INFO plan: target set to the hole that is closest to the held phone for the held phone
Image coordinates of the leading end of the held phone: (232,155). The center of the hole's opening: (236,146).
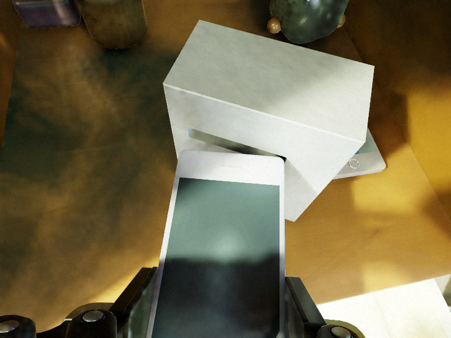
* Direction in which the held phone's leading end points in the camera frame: [0.08, -0.88, 0.46]
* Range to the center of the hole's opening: 15.4 cm
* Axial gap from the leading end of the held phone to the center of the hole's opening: 7.1 mm
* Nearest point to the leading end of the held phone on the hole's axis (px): (232,158)
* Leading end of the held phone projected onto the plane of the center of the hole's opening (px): (236,144)
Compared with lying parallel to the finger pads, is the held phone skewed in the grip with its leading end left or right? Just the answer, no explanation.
Right
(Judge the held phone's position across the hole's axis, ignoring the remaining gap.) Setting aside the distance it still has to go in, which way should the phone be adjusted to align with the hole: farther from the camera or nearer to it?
Farther
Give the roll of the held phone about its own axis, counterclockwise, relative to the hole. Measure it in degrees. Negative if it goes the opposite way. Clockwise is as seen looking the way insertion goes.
1
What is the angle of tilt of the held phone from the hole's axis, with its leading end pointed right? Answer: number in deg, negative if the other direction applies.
-13
